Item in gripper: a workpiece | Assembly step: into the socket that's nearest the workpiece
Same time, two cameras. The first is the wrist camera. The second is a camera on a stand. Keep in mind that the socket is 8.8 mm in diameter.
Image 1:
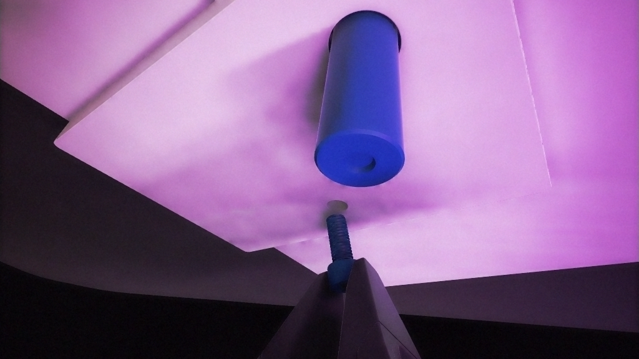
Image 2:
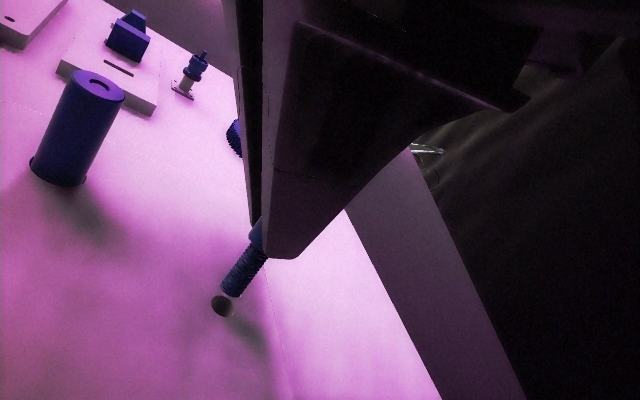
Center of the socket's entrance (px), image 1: (337, 206)
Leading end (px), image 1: (335, 219)
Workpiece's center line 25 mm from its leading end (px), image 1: (346, 279)
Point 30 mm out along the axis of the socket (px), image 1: (330, 275)
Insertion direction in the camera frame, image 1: [0.11, -0.81, 0.58]
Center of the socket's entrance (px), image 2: (223, 306)
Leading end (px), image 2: (230, 290)
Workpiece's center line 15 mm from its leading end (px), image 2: (255, 256)
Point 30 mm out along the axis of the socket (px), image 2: (271, 249)
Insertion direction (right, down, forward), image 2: [-0.60, 0.71, 0.37]
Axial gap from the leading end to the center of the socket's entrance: 0.0072 m
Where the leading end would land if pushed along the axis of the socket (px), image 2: (219, 303)
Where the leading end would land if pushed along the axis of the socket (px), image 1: (337, 204)

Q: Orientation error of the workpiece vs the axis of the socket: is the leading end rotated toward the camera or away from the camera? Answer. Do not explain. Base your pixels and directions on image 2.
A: Toward

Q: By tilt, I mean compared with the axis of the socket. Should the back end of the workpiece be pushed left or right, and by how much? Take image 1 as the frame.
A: Left, 13°
